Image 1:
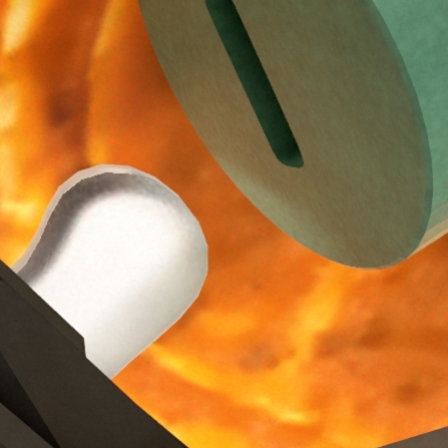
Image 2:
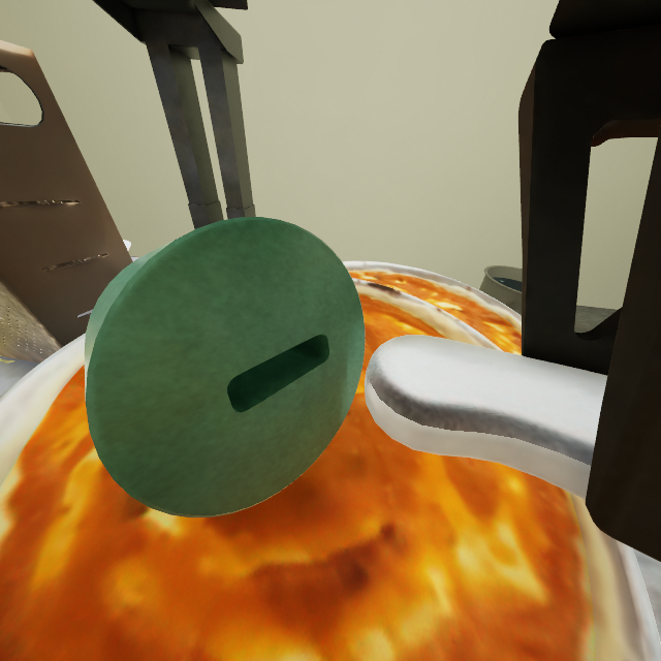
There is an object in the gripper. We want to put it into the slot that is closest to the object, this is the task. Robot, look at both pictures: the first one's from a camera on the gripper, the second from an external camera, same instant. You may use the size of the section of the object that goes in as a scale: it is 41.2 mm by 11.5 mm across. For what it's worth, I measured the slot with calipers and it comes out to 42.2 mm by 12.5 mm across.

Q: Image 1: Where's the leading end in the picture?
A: (184, 203)
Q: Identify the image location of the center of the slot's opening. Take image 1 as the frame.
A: (255, 82)
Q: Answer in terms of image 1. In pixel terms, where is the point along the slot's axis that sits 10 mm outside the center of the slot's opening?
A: (215, 108)
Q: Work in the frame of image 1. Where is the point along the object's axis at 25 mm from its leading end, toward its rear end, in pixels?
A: (94, 276)
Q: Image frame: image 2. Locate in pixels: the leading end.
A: (371, 361)
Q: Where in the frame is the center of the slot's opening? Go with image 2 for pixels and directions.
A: (288, 367)
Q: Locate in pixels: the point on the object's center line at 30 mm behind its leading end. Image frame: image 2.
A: (485, 399)
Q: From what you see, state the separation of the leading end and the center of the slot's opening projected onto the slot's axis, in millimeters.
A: 26 mm
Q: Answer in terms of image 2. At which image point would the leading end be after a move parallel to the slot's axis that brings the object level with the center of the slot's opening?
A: (314, 346)
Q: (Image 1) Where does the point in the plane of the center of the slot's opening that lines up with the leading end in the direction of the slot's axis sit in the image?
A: (285, 137)
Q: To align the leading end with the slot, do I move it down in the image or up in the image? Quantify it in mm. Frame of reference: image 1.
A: Up, 13 mm
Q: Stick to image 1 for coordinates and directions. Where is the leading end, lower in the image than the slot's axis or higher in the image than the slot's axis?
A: Lower
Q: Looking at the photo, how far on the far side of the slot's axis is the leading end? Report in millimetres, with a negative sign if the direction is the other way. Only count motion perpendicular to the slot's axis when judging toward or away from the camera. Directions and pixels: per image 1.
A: 2
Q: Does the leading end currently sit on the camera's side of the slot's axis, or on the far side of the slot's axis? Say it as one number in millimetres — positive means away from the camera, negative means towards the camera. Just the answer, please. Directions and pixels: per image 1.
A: 2
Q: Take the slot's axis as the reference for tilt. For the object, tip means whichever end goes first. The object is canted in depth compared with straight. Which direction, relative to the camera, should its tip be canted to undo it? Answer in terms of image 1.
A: Away from the camera
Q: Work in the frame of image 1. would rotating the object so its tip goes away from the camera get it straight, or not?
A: yes
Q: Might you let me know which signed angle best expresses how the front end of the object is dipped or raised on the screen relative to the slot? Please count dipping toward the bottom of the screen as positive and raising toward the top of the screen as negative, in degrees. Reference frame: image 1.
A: -7°
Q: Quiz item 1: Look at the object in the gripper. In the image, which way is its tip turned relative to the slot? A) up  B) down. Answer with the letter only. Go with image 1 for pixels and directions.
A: A
